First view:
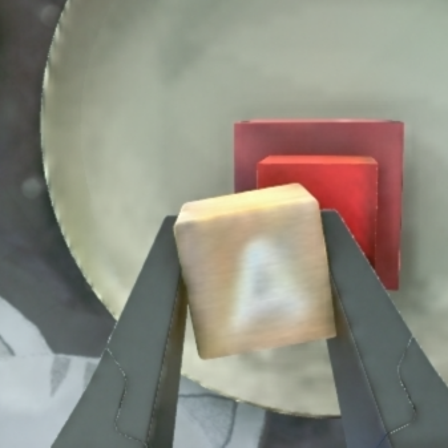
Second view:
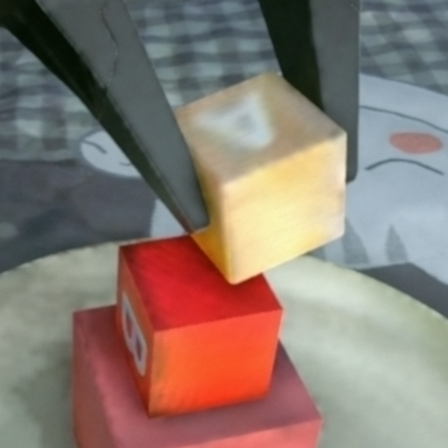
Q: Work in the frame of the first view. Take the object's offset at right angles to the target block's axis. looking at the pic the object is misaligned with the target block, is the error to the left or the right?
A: to the left
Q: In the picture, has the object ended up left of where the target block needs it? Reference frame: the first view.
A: Yes
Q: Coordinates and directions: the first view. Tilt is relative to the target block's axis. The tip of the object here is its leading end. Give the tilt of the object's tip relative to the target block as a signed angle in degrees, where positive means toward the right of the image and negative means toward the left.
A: -10°
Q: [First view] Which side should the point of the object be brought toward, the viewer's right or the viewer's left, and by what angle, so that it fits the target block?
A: The viewer's right, 10°
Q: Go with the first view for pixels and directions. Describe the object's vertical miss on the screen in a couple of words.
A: Too far down
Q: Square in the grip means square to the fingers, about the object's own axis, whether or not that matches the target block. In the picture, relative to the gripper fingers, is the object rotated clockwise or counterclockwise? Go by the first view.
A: It's rotated counterclockwise.
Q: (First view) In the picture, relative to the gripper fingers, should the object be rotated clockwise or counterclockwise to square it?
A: It should be rotated clockwise.
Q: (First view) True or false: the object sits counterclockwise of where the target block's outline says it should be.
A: True.
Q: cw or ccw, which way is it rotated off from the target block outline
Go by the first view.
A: ccw
